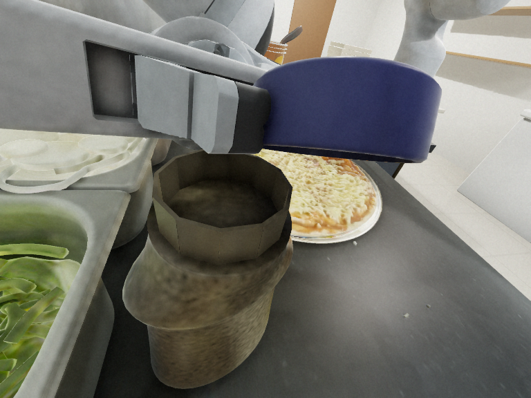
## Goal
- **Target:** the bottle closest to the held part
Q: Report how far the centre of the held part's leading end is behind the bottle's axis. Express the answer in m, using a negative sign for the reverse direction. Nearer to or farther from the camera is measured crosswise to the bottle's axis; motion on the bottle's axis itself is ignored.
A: +0.0073
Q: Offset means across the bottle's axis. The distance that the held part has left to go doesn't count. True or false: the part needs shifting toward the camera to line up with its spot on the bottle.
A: True
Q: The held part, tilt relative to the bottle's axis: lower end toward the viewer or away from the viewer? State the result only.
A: toward
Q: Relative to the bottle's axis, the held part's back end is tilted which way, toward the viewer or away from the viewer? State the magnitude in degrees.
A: away, 27°
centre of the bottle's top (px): (227, 180)
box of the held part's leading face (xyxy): [246, 144, 426, 163]
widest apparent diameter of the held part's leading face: 181 px
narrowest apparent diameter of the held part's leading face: 8 px
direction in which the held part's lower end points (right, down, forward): [-0.11, 0.98, 0.19]
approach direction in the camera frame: [-0.17, 0.77, 0.62]
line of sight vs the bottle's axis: 55°
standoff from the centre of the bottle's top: 0.0156 m
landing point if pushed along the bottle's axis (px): (313, 189)
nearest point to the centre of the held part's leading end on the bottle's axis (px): (230, 141)
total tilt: 28°
